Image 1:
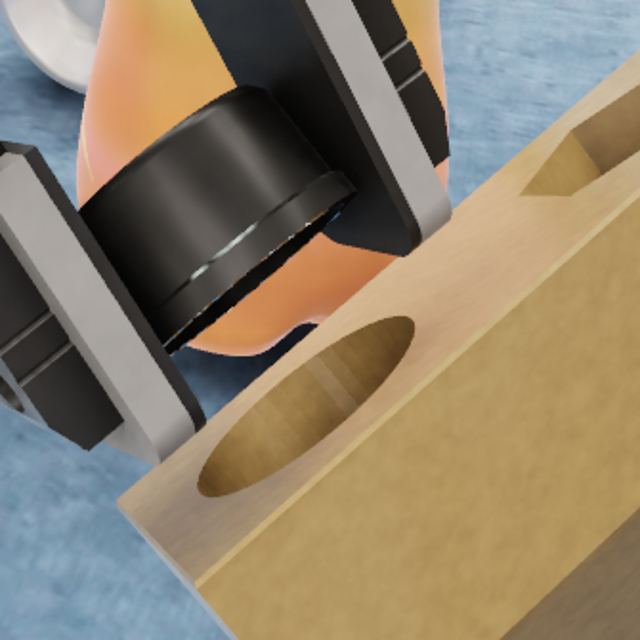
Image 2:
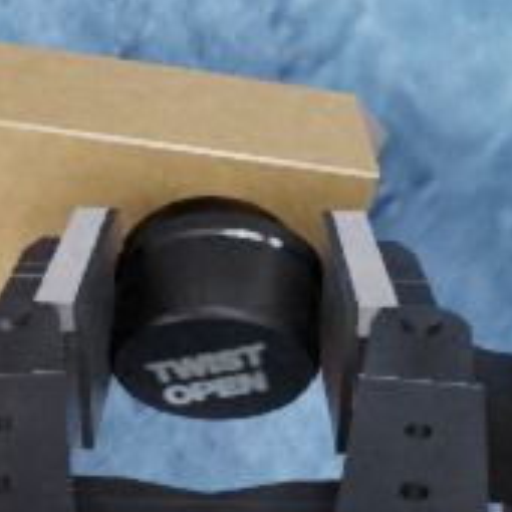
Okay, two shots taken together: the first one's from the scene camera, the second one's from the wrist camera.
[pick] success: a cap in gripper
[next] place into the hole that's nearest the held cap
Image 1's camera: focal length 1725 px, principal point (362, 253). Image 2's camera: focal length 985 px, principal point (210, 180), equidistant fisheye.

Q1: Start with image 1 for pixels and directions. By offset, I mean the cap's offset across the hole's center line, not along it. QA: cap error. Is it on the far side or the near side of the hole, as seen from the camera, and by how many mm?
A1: Near side, 13.3 mm
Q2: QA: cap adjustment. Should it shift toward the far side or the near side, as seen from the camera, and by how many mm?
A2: Far side, 13.3 mm
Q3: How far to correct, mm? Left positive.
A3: 3.5 mm
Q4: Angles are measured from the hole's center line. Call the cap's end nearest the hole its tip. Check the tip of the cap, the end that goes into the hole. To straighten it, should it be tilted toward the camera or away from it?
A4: Away from it
